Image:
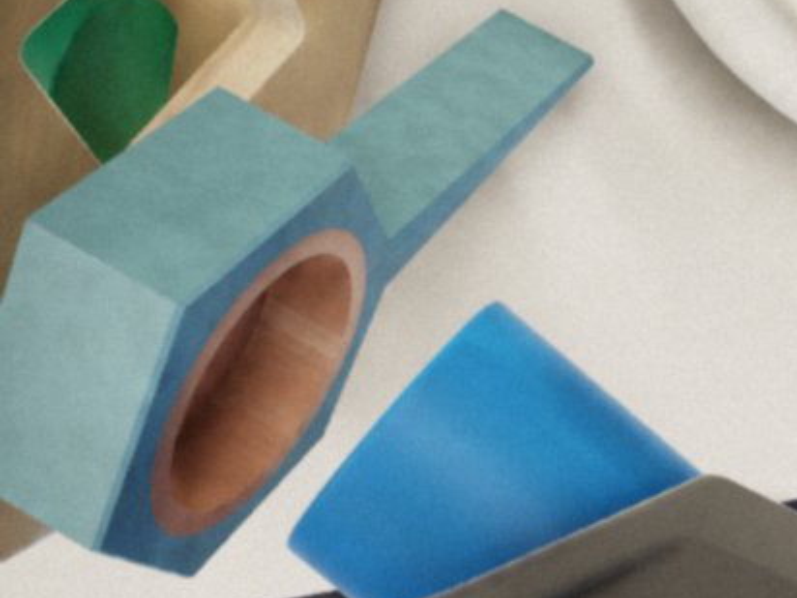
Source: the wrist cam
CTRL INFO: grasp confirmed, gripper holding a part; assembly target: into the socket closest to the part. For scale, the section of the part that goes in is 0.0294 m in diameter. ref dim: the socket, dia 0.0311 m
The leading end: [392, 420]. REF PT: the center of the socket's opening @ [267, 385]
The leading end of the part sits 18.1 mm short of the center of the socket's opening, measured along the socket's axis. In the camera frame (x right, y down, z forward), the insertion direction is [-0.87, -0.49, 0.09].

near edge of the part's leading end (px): [378, 417]
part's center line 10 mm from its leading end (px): [476, 490]
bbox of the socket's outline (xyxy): [170, 253, 351, 513]
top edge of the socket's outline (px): [342, 259]
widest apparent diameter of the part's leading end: 326 px
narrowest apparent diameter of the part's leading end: 21 px
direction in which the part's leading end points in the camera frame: [-0.76, -0.64, -0.09]
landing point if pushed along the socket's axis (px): [226, 326]
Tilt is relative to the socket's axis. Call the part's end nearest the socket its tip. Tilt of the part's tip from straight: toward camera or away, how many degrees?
Toward, 12°
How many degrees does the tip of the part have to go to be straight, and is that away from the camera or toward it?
12°, away from the camera
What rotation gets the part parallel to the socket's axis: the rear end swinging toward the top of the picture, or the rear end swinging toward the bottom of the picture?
up
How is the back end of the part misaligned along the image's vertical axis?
Tilted down
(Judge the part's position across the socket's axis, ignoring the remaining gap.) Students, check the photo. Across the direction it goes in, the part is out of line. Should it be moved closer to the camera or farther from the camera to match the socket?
Farther
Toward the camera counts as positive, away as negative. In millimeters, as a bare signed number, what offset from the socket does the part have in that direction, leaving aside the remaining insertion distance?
16.3
